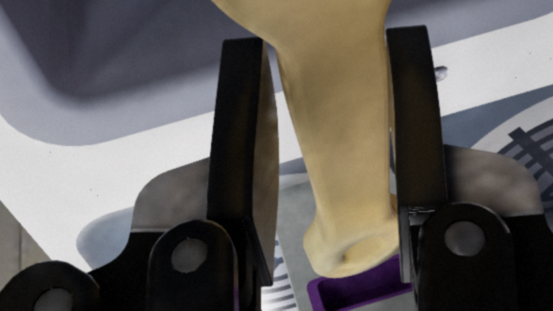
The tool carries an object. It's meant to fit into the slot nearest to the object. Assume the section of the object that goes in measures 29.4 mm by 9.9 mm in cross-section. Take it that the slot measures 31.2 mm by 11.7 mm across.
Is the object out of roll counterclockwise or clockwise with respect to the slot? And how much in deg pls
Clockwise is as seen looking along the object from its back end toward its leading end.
Counterclockwise, 6°
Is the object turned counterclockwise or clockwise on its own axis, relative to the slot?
Counterclockwise
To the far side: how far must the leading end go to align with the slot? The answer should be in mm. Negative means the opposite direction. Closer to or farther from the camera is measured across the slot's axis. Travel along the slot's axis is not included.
8.4
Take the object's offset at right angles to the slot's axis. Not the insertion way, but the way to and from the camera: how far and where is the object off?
8.4 mm too close to the camera
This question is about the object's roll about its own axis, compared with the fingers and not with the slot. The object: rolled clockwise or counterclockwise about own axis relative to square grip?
Counterclockwise
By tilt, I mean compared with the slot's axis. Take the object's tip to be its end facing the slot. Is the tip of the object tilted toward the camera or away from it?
away
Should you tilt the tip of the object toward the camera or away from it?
toward
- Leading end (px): (361, 257)
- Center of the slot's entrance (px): (365, 283)
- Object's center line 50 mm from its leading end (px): (348, 167)
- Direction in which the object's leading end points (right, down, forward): [0.15, 0.55, 0.82]
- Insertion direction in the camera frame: [0.15, 0.61, 0.78]
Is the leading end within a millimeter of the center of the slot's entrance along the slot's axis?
No
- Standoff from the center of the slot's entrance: 32.7 mm
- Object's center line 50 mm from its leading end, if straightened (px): (348, 152)
